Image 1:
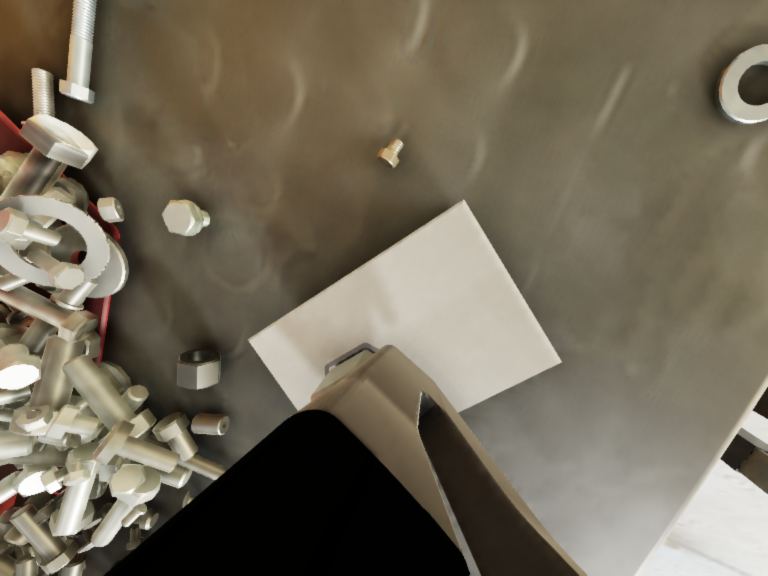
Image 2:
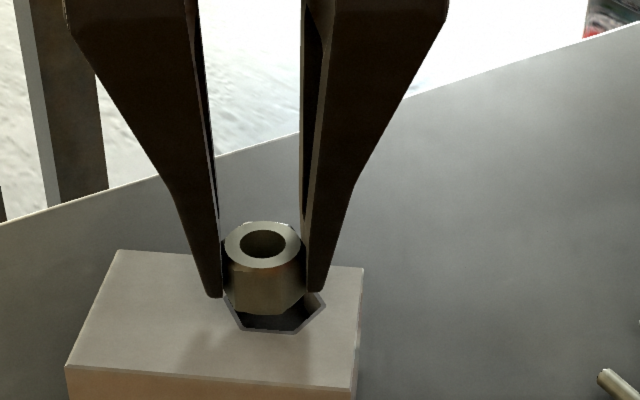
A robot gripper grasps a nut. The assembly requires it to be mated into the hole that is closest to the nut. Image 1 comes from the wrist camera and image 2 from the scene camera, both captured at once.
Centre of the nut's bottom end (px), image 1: (369, 390)
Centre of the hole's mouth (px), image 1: (368, 389)
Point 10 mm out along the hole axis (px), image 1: (360, 413)
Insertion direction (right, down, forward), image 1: [0.14, -0.19, 0.97]
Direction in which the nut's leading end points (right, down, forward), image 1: [0.15, -0.17, 0.98]
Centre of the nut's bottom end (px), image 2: (264, 290)
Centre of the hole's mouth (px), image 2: (274, 301)
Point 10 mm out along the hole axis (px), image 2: (274, 267)
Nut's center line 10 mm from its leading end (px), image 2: (263, 255)
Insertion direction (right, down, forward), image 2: [-0.02, 0.83, 0.56]
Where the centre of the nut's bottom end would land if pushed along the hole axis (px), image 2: (264, 305)
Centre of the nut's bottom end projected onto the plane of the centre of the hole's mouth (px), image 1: (372, 380)
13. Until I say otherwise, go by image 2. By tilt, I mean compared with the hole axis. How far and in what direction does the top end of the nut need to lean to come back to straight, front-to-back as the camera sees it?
1.6° away from the camera
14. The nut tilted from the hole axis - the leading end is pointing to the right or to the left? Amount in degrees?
Right, 0.5°
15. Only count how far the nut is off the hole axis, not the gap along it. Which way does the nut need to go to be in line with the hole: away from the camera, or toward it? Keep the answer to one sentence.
It needs to go away from the camera.
